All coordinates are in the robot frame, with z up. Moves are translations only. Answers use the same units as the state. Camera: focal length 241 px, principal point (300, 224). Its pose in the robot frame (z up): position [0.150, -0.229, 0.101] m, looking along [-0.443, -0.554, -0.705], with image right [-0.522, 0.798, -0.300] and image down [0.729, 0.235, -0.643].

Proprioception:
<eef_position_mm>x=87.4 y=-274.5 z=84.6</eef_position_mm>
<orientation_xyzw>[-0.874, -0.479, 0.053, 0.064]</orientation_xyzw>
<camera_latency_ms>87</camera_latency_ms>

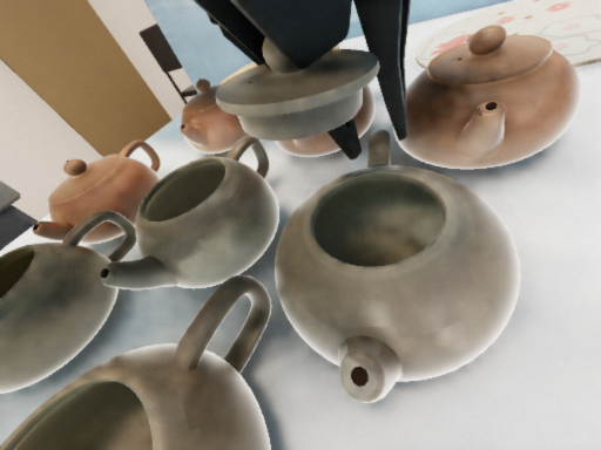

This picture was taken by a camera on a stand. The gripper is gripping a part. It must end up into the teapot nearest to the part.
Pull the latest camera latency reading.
87 ms
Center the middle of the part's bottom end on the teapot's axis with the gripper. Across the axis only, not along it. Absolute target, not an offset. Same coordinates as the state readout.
x=95.9 y=-251.5 z=84.6
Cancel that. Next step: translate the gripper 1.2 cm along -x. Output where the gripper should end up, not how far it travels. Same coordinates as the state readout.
x=75.4 y=-274.5 z=84.6
